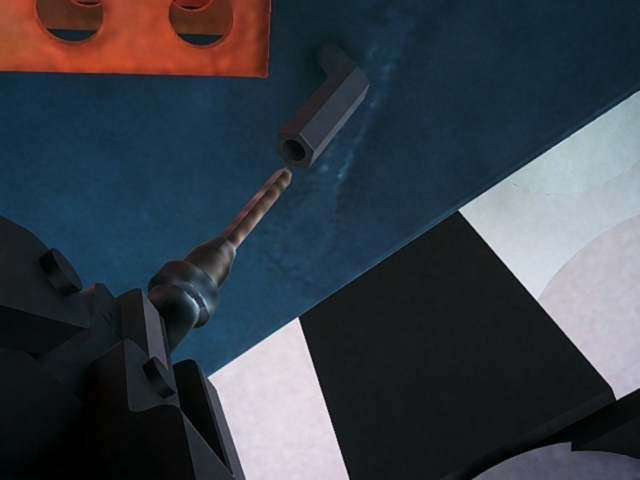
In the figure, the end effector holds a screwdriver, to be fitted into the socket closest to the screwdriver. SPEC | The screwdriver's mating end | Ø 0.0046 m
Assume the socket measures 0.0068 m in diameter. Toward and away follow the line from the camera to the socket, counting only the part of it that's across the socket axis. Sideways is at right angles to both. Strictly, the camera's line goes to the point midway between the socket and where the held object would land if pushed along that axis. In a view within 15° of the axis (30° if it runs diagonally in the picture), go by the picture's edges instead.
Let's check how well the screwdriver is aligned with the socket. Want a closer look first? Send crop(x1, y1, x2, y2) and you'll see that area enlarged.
crop(210, 100, 380, 270)
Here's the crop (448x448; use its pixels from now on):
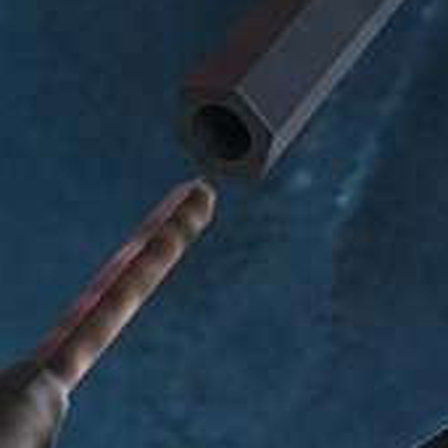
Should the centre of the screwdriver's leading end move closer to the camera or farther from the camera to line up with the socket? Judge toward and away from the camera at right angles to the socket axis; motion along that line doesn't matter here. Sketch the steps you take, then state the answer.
Leading end at (207, 184), socket at (221, 132)
Gap along the axis ≈ 10.7 mm
Pushed straight in, it lands at (257, 124)
Its miss has a component of 29.7 px closer to the camera
Scale that way ≈ 7.15 px/mm
Offset = 29.7 / 7.15 = 4.2 mm
Answer: Farther
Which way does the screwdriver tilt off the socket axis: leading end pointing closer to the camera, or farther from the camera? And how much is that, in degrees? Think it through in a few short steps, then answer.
If it were straight, the screwdriver would be seen about 46° from end-on
It's seen about 40° from end-on
Its back end leans 46 - 40 = 6° closer to the camera, so its leading end points farther from the camera
Answer: Farther, 6 degrees
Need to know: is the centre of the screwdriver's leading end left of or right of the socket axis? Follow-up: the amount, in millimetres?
Right, 2.2 mm
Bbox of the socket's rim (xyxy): [191, 104, 251, 161]
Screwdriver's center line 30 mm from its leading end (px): (58, 362)
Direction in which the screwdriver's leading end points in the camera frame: [0.39, -0.57, 0.73]
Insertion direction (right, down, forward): [0.43, -0.62, 0.65]
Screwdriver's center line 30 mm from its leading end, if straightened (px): (44, 381)
